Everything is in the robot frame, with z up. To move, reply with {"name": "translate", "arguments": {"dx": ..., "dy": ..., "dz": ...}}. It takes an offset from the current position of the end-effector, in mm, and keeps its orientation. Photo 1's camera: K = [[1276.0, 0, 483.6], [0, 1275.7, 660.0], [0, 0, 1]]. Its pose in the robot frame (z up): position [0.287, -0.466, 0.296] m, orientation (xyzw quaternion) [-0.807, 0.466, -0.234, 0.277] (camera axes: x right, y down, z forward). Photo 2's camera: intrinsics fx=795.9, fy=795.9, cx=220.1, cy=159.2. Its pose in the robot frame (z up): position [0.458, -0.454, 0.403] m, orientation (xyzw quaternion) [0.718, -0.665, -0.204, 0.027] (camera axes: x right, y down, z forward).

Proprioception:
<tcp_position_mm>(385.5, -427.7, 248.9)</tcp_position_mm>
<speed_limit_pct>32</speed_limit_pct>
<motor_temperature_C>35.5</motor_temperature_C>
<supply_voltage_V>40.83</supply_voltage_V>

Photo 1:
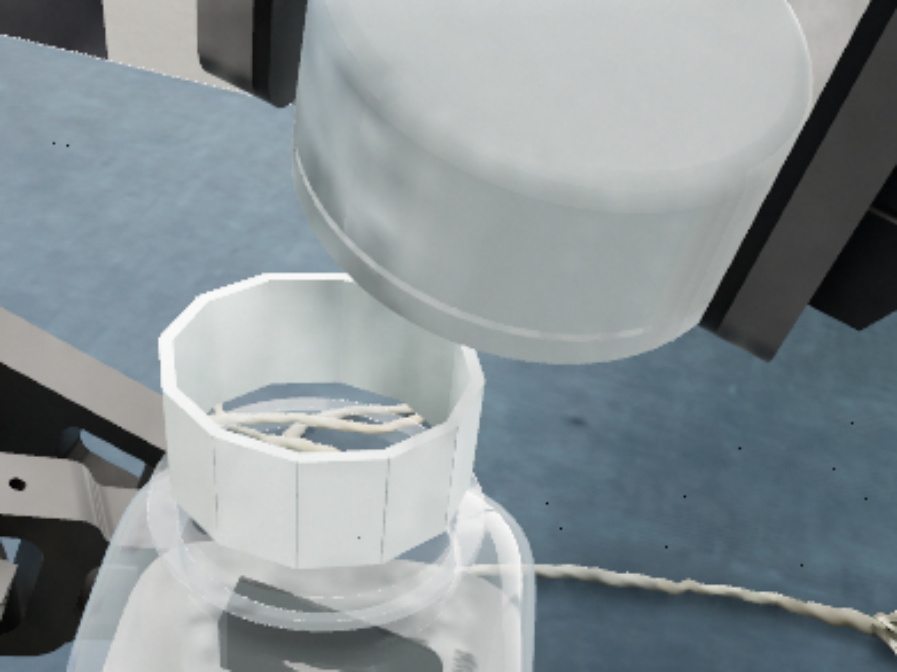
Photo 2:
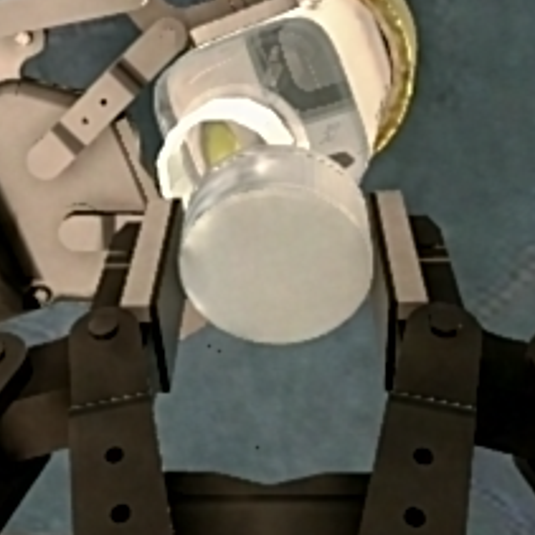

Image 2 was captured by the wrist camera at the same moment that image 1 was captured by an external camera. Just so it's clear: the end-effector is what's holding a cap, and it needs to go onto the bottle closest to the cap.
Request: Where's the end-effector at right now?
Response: (385.5, -427.7, 248.9)
